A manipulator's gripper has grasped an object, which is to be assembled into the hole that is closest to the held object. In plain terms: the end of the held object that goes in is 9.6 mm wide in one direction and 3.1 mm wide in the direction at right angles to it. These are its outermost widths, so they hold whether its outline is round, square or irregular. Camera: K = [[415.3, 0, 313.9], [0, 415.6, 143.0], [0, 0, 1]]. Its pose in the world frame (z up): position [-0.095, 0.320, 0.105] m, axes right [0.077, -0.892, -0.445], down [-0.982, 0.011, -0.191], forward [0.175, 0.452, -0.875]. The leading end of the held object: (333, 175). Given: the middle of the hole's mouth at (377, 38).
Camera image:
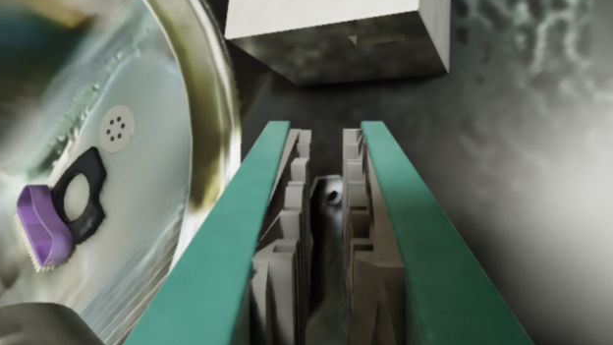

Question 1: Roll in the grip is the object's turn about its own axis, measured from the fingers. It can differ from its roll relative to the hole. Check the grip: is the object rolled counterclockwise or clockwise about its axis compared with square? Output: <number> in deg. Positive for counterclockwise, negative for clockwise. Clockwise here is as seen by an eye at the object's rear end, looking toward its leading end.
-12
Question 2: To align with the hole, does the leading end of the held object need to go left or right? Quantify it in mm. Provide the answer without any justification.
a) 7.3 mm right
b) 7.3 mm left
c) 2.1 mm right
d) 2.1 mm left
a
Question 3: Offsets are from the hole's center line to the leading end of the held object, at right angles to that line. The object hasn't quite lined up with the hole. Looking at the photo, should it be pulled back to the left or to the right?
It should be pulled back to the right.
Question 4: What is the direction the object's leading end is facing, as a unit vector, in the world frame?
[0.97, -0.10, 0.22]
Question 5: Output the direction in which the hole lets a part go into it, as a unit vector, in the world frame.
[1.00, 0.00, 0.00]
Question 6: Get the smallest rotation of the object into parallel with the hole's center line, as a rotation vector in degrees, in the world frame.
[0, 13, 6]
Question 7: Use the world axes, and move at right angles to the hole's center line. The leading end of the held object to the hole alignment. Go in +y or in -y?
-y
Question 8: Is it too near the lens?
Yes
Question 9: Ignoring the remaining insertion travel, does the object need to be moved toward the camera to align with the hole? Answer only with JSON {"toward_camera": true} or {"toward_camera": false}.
{"toward_camera": false}
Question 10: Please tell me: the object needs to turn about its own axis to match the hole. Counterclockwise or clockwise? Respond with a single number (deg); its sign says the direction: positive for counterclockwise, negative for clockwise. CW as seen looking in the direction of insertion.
38
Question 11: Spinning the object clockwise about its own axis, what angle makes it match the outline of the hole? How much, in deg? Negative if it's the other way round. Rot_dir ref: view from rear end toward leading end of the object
-38
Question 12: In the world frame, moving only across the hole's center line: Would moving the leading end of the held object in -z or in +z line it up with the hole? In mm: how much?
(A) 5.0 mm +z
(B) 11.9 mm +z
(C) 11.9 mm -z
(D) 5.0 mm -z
D
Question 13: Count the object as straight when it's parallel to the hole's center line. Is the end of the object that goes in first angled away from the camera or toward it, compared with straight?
toward
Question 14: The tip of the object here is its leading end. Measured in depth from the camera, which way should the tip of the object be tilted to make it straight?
Away from the camera
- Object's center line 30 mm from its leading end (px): (322, 323)
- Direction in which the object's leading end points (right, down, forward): [0.07, -1.00, -0.07]
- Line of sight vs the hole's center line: 65 degrees
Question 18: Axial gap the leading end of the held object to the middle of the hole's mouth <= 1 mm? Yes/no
No
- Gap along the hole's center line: 30.3 mm
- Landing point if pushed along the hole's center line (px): (343, 31)
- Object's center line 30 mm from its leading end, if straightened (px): (322, 337)
